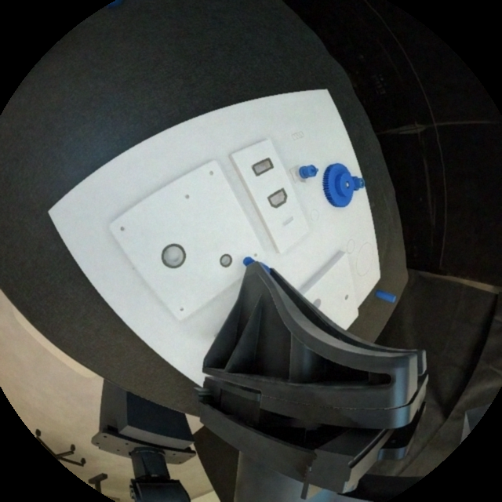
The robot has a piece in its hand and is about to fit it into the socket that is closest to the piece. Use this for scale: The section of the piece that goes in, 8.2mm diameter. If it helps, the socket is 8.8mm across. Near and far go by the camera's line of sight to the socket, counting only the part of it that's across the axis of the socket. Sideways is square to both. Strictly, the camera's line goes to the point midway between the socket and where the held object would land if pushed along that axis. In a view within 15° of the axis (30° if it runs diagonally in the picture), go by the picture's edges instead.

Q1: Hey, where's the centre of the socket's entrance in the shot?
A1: [226, 260]
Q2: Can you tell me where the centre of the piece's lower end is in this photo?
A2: [247, 261]
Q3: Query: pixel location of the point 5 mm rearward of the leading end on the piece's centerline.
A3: [249, 263]
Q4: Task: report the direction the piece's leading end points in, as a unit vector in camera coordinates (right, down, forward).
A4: [-0.40, -0.28, 0.88]
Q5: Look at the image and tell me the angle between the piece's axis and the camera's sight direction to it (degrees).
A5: 30
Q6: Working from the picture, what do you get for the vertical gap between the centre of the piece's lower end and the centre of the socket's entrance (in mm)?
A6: 26.5
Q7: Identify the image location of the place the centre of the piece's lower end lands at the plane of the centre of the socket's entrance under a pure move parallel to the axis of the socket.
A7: [235, 254]
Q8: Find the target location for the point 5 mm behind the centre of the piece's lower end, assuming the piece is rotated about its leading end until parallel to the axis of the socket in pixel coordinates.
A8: [250, 262]
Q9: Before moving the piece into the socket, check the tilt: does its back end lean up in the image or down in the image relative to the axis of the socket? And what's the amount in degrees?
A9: Hard to tell from this view: somewhere between 7° up and 31° down. A closer look or another angle would help.
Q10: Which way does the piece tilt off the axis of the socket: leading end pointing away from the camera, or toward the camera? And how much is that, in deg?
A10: Can't tell exactly from this view: probably between 18° toward and 23° away. A closer look or another angle would help.
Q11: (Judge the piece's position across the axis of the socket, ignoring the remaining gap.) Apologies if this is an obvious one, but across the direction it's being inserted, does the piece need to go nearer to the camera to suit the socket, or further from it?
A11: nearer
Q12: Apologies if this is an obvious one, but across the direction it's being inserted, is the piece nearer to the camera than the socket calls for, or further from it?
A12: further
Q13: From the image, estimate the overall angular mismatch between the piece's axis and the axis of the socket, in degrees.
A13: 7
